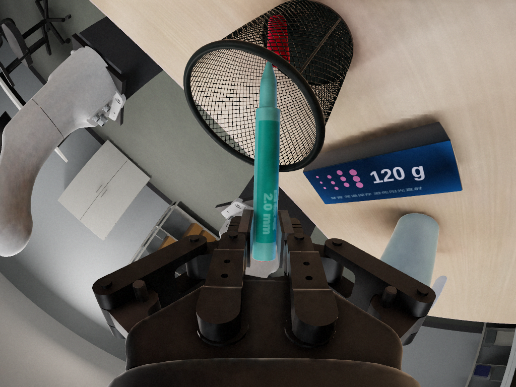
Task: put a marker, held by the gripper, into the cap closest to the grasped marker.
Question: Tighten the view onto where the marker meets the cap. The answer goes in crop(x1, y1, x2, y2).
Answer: crop(220, 30, 320, 130)
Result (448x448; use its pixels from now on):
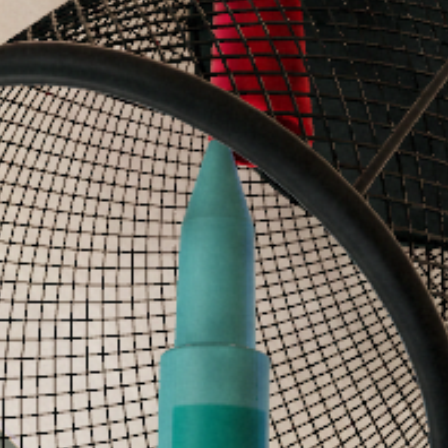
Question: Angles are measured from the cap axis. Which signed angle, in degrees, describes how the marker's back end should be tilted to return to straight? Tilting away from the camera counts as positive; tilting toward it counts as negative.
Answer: -11°
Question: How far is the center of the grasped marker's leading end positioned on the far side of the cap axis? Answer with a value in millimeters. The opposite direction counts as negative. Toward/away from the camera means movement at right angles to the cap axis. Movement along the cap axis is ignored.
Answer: -5
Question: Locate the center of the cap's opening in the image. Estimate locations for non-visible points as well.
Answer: (261, 140)
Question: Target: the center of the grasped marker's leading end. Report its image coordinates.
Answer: (218, 141)
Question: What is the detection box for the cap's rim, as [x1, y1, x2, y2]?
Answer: [216, 115, 304, 164]
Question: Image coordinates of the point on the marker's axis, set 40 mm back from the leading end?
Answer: (214, 389)
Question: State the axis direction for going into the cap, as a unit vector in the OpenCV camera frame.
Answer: [0.02, -1.00, 0.07]
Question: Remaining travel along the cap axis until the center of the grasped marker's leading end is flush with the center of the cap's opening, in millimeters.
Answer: 4 mm
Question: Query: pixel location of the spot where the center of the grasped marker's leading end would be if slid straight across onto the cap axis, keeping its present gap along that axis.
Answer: (261, 158)
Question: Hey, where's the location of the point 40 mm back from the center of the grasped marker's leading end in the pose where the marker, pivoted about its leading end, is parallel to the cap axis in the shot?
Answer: (218, 373)
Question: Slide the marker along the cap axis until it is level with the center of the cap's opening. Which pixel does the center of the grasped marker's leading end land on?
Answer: (219, 123)
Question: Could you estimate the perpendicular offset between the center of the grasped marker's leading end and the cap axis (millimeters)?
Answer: 8 mm
